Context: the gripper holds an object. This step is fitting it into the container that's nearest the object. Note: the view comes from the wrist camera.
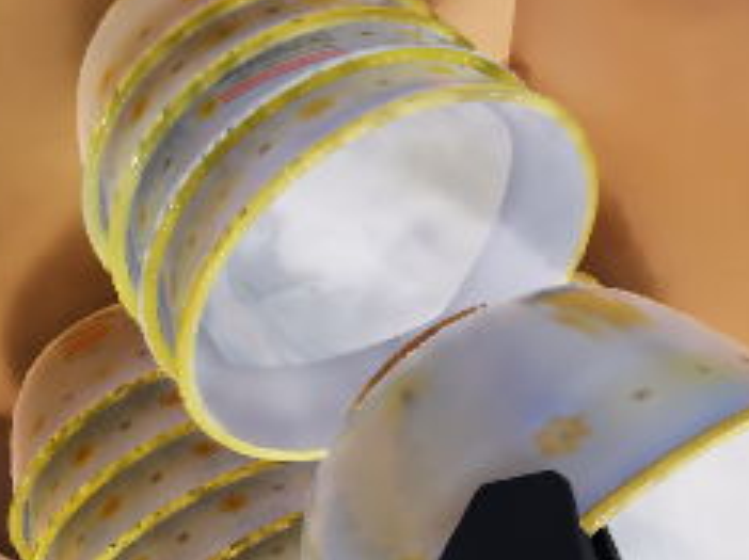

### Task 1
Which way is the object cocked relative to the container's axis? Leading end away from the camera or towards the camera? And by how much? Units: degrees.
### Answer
away, 3°

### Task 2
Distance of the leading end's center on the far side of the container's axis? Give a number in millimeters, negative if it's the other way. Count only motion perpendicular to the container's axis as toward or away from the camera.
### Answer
-5.1

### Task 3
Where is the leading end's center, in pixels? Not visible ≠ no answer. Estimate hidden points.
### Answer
(454, 402)

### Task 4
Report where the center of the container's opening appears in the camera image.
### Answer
(412, 296)

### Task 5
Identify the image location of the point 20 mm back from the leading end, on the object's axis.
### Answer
(503, 463)

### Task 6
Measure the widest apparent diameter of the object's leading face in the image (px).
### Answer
269 px

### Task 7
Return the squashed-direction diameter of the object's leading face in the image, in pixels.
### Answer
140 px

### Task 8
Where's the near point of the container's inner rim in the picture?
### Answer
(315, 166)

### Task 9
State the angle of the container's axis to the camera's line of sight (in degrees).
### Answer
55°

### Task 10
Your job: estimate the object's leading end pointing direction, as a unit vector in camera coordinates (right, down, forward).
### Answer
[-0.57, -0.61, 0.55]

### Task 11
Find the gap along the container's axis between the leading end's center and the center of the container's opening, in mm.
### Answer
34.1 mm

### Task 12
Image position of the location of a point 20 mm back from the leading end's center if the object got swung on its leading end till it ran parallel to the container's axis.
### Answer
(503, 466)

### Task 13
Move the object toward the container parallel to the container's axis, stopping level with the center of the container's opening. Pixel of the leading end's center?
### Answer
(380, 306)

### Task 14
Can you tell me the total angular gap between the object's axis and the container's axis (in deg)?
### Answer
3°
